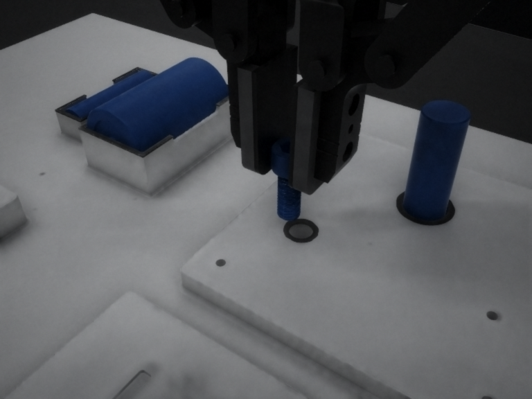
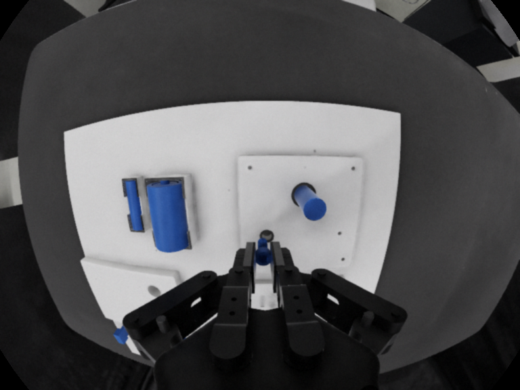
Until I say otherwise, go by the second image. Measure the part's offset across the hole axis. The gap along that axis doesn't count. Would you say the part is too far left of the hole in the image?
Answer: Yes

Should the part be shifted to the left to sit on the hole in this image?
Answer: No

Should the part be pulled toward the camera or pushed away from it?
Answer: pulled

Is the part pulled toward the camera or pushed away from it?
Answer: pushed

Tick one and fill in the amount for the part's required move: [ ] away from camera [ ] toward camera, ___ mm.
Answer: Toward camera, 2 mm
